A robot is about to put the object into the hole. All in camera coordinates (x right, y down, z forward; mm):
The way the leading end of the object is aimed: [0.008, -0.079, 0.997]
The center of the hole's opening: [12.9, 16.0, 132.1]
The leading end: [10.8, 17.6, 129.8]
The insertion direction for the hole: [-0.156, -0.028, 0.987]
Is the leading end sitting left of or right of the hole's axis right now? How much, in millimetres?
Left, 2.5 mm

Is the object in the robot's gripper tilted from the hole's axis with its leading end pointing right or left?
Right

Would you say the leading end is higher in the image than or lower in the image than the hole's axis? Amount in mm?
Lower, 1.5 mm

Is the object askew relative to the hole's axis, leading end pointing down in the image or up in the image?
Up
